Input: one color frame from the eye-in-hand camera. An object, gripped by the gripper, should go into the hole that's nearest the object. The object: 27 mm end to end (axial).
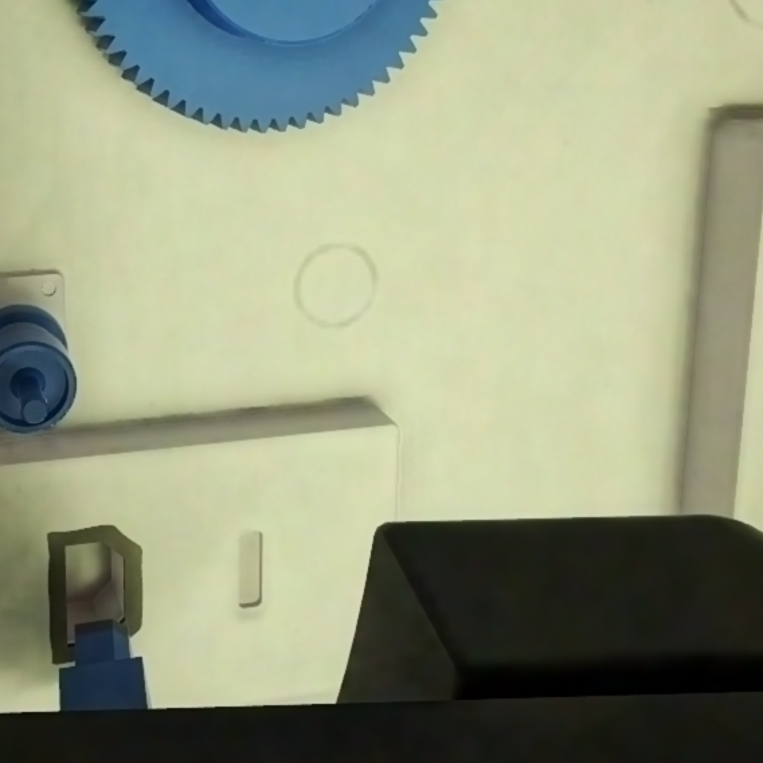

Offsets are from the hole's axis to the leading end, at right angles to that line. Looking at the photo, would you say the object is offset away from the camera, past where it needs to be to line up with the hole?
Yes
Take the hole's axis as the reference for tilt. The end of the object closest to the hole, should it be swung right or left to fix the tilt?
It should be swung left.
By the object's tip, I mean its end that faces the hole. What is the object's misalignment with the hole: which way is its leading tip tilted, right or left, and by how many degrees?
Right, 11 degrees
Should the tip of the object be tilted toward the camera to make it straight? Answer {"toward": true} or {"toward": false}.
{"toward": false}
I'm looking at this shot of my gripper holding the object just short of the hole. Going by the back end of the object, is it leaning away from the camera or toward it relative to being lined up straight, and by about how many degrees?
Away from the camera, 5°
